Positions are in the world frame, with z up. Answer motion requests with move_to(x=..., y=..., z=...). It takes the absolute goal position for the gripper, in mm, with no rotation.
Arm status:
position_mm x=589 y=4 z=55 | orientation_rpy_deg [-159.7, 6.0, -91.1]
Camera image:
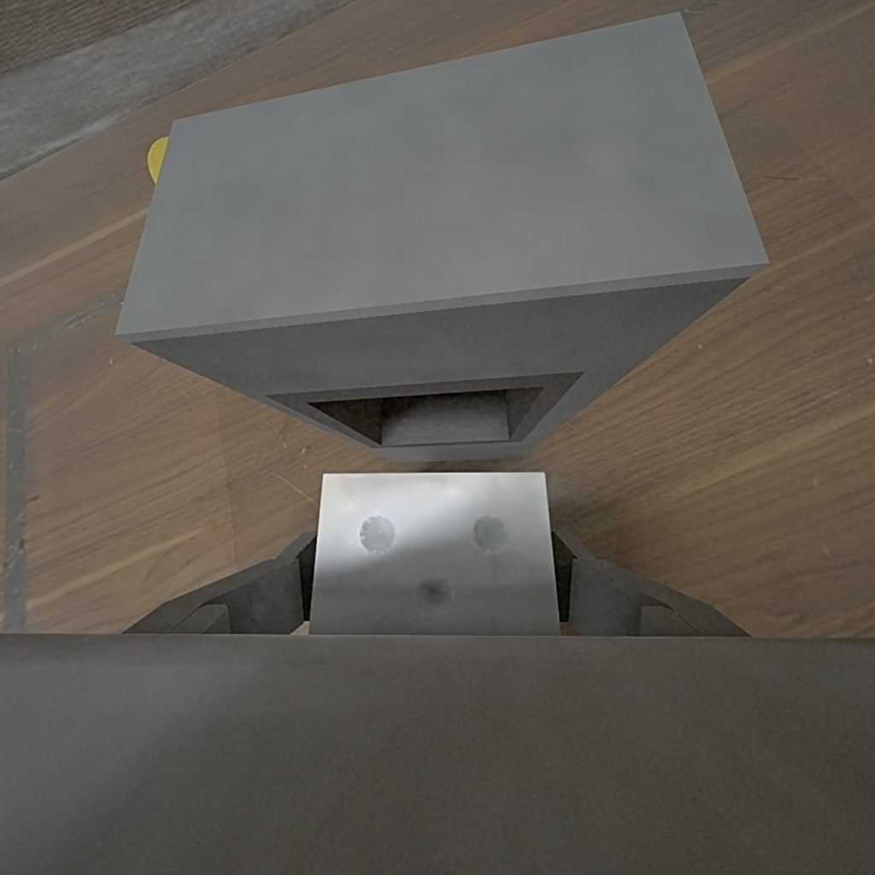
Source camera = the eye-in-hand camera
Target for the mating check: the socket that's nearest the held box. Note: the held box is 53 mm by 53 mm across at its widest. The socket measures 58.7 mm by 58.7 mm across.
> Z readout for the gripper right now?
55 mm
